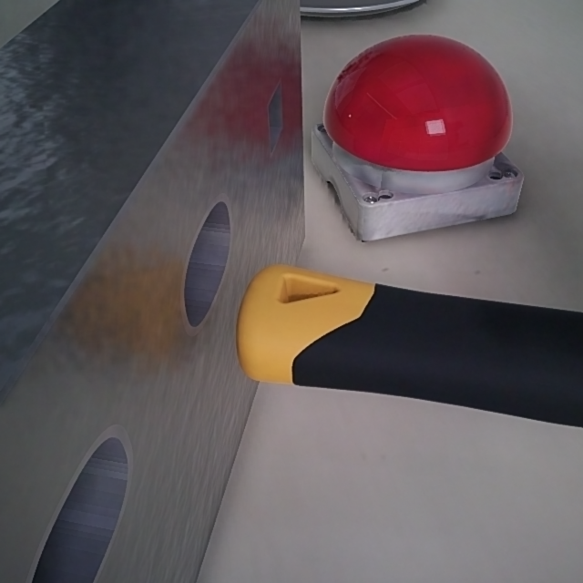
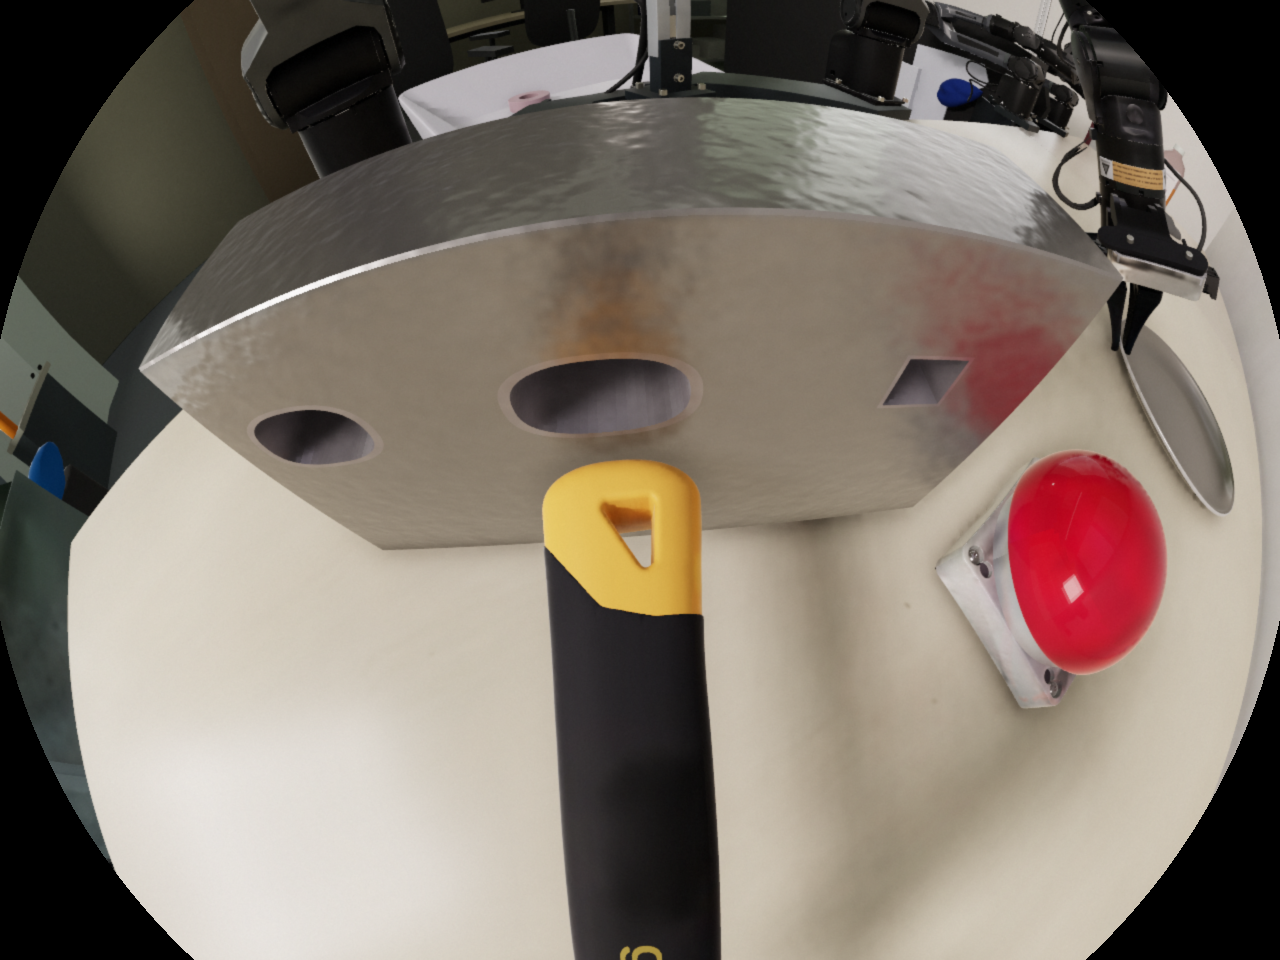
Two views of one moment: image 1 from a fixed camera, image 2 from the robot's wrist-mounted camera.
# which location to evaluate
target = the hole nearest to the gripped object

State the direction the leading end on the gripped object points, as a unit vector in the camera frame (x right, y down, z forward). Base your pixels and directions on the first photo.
[-0.98, -0.13, 0.16]
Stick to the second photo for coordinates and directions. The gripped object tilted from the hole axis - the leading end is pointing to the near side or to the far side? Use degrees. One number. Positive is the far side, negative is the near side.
-1
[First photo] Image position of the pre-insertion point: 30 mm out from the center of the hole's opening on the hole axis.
[324, 276]
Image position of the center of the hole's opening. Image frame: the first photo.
[209, 262]
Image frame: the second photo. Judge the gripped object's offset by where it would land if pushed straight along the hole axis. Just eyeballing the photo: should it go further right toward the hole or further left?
It should go further left.
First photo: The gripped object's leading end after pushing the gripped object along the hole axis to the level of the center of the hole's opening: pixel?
[220, 314]
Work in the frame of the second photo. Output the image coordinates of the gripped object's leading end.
[619, 474]
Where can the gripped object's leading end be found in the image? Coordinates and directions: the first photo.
[243, 317]
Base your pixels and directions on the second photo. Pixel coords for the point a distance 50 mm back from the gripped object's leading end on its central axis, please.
[634, 694]
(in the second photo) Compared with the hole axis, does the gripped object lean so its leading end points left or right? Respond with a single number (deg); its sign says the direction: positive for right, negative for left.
0
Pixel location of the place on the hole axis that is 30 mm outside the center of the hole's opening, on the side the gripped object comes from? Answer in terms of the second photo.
[604, 541]
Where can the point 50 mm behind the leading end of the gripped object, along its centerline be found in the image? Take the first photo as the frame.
[424, 342]
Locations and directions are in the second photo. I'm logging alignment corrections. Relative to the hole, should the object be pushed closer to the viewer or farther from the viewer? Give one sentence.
It should be pushed closer to the viewer.
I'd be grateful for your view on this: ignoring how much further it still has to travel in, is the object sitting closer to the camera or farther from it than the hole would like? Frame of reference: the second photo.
farther
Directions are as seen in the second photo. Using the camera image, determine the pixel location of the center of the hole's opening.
[600, 400]
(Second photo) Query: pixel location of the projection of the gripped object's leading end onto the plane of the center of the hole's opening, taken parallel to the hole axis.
[618, 449]
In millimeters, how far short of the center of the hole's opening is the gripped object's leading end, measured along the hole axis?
6.8 mm
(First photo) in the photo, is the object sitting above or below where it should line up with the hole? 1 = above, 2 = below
2
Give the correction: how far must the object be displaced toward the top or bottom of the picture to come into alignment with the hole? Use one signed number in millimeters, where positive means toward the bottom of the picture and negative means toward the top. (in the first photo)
-13.5 mm
